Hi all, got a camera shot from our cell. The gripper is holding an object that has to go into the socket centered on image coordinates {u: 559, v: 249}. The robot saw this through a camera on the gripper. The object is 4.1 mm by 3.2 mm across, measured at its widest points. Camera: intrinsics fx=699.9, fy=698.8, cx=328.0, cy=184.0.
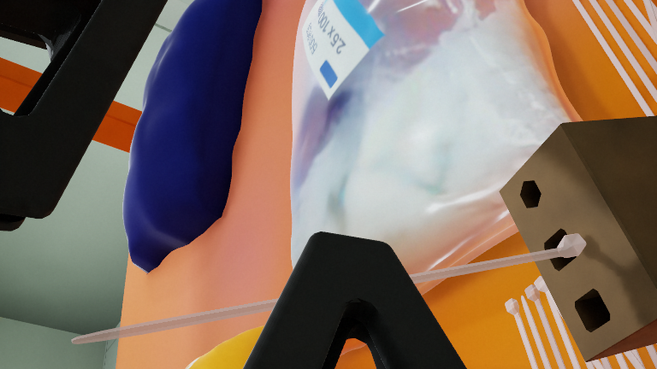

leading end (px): [579, 244]
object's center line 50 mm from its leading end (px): [364, 282]
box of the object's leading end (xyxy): [570, 231, 588, 256]
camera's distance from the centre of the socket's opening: 15.8 cm
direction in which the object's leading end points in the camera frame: [0.90, -0.10, 0.43]
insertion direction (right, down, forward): [0.90, -0.09, 0.42]
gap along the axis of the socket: 1.5 mm
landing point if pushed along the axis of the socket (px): [584, 243]
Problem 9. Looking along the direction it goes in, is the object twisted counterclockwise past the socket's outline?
Yes.
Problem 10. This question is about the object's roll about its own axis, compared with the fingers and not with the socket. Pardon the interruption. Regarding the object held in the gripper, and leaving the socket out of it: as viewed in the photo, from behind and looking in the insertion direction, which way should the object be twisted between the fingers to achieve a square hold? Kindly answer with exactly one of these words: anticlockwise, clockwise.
clockwise
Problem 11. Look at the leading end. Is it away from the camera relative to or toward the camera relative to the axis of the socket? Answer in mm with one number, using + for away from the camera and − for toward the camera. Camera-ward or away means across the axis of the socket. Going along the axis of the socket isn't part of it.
-7.5
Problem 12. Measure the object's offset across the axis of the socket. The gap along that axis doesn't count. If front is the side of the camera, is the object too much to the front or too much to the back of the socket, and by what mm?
Too much to the front, 7.5 mm.
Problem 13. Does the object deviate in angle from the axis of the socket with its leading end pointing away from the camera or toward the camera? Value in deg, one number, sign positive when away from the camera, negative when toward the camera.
0
